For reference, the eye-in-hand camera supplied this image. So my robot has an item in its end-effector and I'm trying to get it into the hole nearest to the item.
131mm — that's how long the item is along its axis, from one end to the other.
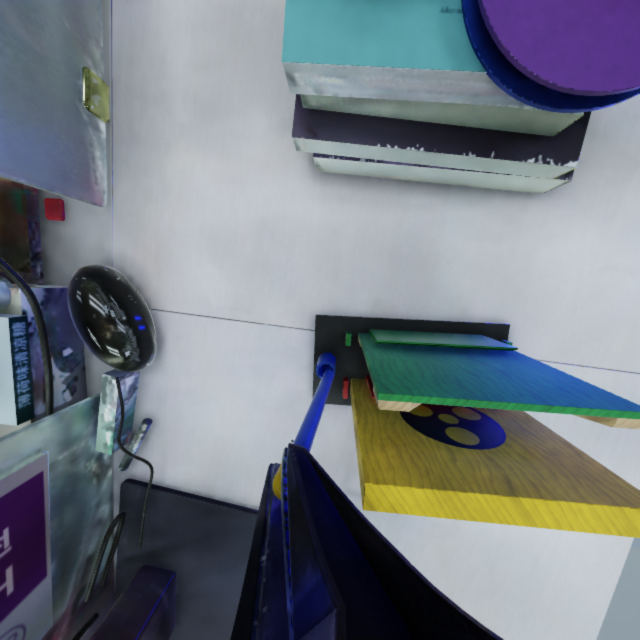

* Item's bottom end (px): (329, 373)
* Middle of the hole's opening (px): (325, 370)
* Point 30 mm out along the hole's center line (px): (323, 383)
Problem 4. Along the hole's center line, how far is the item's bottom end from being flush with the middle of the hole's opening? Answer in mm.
Hard to tell at this size: about 0 to 22 mm. A closer look would help.
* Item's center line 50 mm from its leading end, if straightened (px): (327, 398)
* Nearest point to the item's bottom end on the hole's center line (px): (325, 372)
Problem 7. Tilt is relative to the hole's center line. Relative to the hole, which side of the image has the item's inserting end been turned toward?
Right
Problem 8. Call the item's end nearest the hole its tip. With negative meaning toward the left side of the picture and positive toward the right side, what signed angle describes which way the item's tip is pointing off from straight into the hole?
+5.9°
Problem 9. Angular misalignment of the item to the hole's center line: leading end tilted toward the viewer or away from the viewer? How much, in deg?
Toward, 1.9°
